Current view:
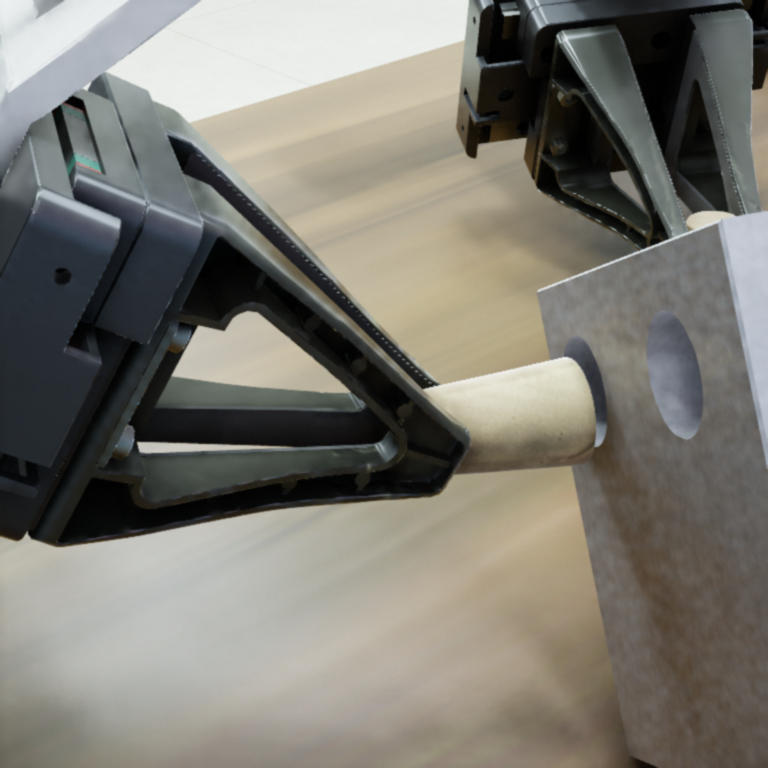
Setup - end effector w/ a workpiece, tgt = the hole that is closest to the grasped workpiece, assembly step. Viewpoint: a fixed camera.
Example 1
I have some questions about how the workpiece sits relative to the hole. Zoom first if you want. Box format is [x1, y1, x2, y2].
[420, 270, 710, 560]
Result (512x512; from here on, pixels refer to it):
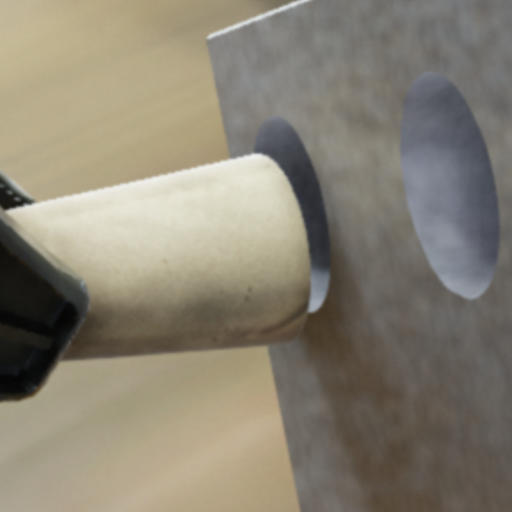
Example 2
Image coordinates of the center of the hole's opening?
(290, 214)
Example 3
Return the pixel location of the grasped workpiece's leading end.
(272, 248)
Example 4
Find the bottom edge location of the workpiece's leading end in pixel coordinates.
(287, 344)
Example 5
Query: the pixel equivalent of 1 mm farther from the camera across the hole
3.1
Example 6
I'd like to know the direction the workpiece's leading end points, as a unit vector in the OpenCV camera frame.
[0.95, -0.14, 0.27]
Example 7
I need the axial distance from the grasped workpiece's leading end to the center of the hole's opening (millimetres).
3.5 mm
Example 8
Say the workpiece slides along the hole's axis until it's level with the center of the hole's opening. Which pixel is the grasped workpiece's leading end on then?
(302, 242)
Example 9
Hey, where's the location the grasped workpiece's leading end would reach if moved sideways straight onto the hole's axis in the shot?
(260, 220)
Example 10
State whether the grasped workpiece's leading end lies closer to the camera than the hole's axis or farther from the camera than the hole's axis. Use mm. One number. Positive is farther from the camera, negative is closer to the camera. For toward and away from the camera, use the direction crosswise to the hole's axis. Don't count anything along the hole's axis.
-1.9
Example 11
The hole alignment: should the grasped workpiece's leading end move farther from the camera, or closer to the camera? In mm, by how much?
Farther, 1.9 mm
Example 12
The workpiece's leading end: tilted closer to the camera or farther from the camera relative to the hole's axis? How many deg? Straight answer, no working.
Farther, 3°
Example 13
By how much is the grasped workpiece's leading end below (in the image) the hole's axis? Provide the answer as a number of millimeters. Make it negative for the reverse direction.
3.3
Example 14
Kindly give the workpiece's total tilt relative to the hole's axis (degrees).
4°
